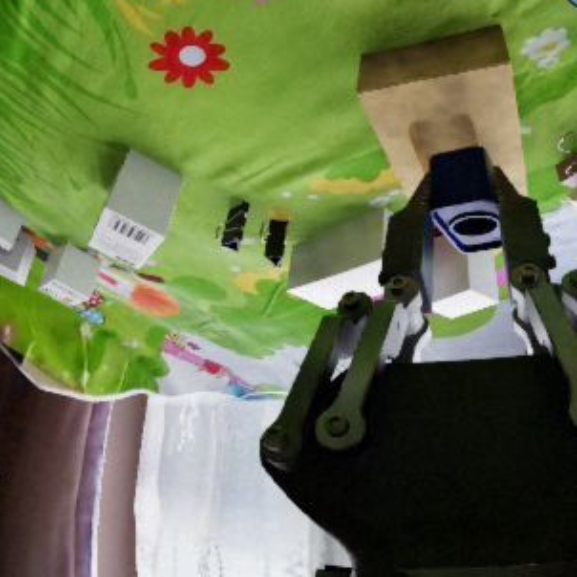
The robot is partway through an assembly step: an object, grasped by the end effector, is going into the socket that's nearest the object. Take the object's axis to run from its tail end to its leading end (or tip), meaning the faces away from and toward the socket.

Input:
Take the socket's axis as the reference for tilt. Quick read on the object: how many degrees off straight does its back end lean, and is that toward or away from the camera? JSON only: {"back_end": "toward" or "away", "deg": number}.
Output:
{"back_end": "away", "deg": 6.3}
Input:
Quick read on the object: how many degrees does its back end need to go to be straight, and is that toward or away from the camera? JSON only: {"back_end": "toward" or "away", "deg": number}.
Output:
{"back_end": "toward", "deg": 6.3}
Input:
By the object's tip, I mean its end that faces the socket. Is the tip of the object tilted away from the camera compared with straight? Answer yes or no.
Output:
no
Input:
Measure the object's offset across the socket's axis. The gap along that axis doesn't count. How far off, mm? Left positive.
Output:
-8.0 mm
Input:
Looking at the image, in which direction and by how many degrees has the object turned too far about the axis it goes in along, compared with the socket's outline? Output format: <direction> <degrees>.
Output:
counterclockwise 6.2
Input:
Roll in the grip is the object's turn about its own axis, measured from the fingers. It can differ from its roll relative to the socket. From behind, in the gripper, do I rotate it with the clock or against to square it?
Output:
with
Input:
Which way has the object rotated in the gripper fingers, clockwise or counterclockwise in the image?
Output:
Counterclockwise
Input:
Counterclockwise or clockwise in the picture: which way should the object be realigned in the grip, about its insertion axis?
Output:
clockwise
